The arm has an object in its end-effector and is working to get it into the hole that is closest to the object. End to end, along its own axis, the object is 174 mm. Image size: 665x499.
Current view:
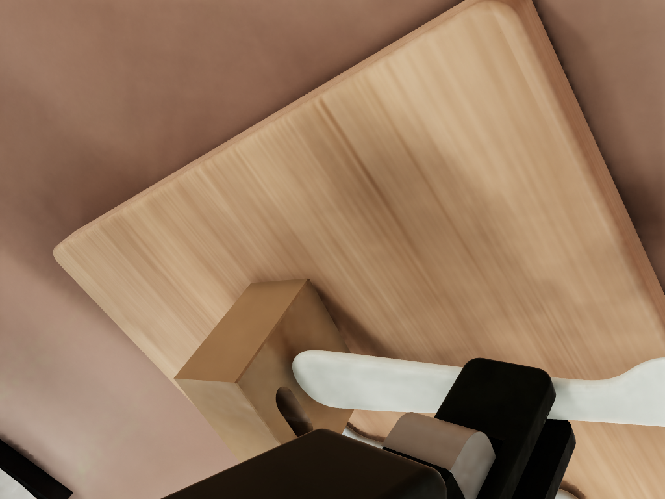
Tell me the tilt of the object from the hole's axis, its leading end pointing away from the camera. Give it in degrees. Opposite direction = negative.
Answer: 1
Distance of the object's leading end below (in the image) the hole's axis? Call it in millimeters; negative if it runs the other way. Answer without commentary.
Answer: -12
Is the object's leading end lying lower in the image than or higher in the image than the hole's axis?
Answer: higher
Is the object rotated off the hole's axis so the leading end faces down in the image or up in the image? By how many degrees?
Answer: 1° up
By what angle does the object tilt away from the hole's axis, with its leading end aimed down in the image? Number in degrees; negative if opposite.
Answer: -1
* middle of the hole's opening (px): (295, 415)
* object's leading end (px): (298, 377)
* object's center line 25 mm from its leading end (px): (360, 382)
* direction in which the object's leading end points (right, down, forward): [-0.79, 0.08, 0.60]
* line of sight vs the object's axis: 49°
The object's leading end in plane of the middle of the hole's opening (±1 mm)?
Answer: yes
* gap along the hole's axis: 0 mm
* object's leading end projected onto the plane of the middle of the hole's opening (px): (297, 377)
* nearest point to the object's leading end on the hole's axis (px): (295, 415)
